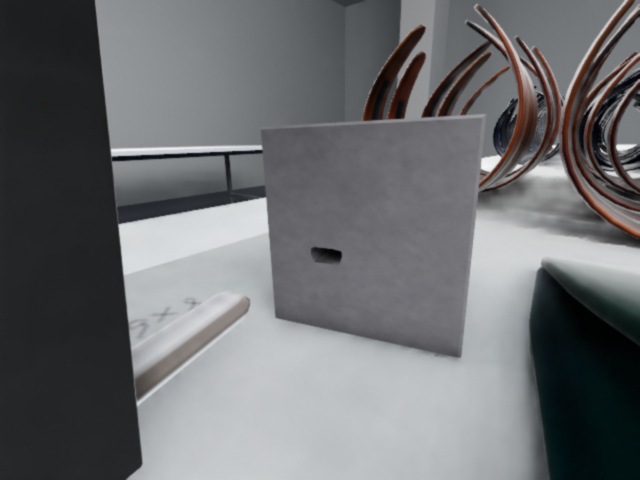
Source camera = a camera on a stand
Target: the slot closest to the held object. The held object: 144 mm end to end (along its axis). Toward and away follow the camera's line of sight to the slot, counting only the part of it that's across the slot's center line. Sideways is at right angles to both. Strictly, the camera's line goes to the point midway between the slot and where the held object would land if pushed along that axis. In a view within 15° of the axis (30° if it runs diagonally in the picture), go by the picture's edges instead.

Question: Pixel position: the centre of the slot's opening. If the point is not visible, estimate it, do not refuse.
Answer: [326, 255]
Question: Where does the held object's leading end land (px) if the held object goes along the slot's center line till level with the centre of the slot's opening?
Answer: [317, 247]
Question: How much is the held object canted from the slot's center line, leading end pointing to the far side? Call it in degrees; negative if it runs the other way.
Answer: -5.7
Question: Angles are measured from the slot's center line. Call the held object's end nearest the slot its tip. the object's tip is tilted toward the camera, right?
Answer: yes
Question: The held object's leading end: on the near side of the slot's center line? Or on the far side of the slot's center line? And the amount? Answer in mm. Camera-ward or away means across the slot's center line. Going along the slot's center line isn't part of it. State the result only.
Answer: far side, 0.6 mm
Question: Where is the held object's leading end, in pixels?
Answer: [239, 300]
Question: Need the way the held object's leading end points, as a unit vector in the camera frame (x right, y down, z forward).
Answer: [0.47, -0.34, 0.82]
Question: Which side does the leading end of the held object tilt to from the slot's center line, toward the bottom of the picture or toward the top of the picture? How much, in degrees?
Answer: up, 1.0°
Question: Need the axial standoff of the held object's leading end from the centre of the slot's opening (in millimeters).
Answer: 34.7 mm
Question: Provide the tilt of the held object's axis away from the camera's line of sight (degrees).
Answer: 52.2°
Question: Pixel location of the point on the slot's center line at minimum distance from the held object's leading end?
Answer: [251, 314]
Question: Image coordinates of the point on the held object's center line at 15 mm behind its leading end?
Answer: [172, 348]
